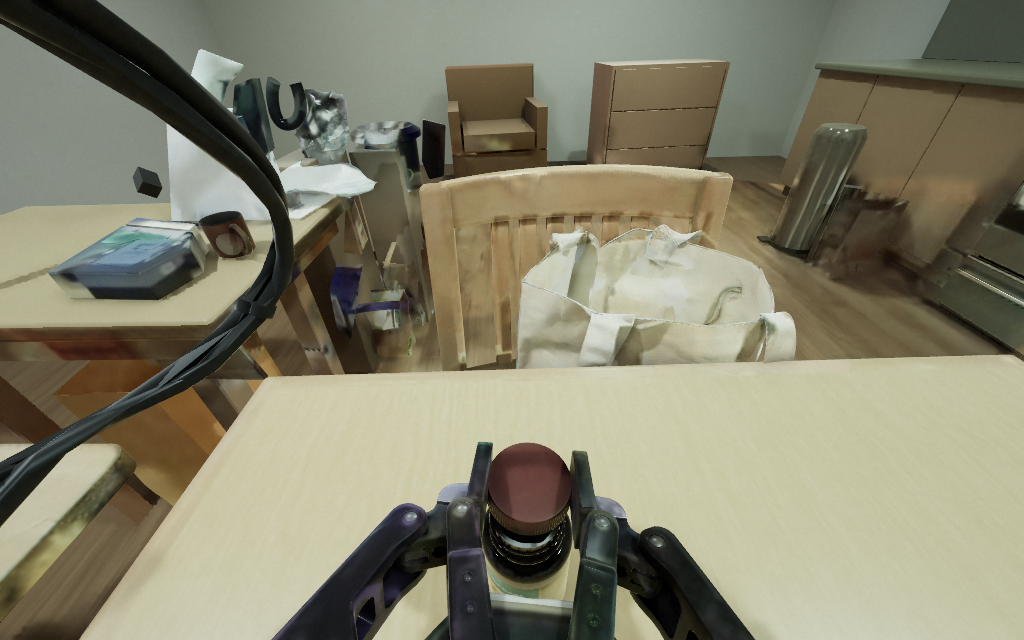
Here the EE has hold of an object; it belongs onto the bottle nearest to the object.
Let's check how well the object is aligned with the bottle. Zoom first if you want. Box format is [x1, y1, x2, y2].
[440, 410, 620, 590]
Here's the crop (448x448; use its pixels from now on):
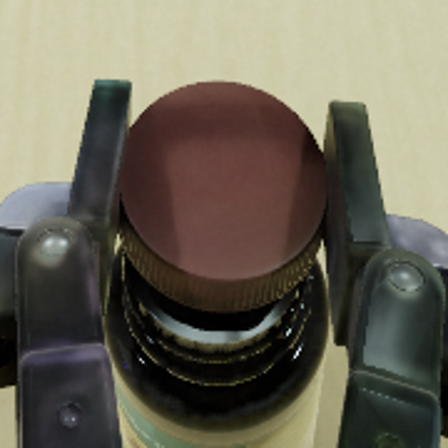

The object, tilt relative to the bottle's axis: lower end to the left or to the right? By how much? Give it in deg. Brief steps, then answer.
Lower end at (219, 200)
10 mm back along its center line: (222, 173)
If it were straight, that would be at (219, 172)
The difference has a component of 3.7 px to the right
At about 5.27 px/mm, that's 3.7 / 5.27 = 0.7 mm
Its back end leans asin(0.7 / 10) = 4° that way, so its lower end points to the left
Final answer: left, 4°

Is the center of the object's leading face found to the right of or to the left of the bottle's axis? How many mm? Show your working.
Lower end at (219, 200), bottle at (214, 244)
Gap along the axis ≈ 3.3 mm
Pushed straight on, it lands at (219, 209)
Its miss has a component of 5.0 px to the right
Scale that way ≈ 5.12 px/mm
Offset = 5.0 / 5.12 = 1.0 mm
Final answer: right, 1.0 mm

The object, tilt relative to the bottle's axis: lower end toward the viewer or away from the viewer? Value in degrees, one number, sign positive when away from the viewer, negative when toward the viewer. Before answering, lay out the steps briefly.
Lower end at (219, 200)
10 mm back along its center line: (222, 173)
If it were straight, that would be at (219, 172)
The difference has a component of 1.0 px toward the viewer
At about 4.92 px/mm, that's 1.0 / 4.92 = 0.2 mm
Its back end leans asin(0.2 / 10) = 1° that way, so its lower end points away from the viewer
Final answer: 1

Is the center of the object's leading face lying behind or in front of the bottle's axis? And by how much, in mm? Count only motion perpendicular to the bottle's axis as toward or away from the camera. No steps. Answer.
behind, 7.1 mm

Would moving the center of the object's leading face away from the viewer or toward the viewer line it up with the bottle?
toward

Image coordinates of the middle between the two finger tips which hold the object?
(223, 126)

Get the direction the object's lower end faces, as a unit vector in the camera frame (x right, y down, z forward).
[-0.04, 0.79, 0.61]
